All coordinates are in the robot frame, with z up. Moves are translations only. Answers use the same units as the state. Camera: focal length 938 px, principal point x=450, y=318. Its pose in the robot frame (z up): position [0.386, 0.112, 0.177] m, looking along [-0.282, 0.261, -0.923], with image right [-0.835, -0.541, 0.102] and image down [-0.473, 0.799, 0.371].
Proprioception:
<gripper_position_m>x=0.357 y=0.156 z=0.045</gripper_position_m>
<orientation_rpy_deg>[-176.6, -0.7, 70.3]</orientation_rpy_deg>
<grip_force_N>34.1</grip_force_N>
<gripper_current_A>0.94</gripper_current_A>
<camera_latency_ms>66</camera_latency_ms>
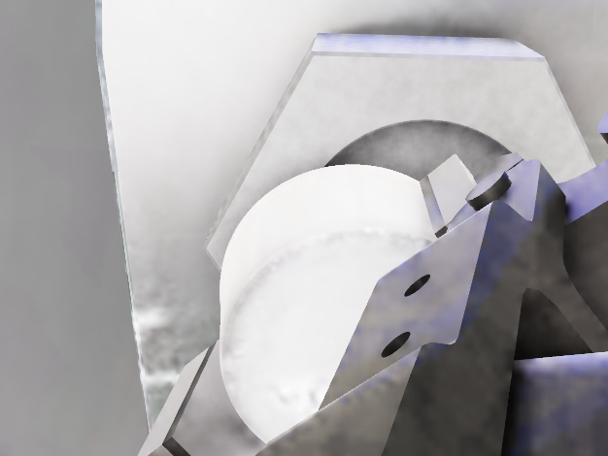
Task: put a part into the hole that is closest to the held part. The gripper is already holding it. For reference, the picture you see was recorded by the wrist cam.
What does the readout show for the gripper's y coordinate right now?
0.156

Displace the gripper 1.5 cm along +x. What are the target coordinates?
x=0.372 y=0.156 z=0.045
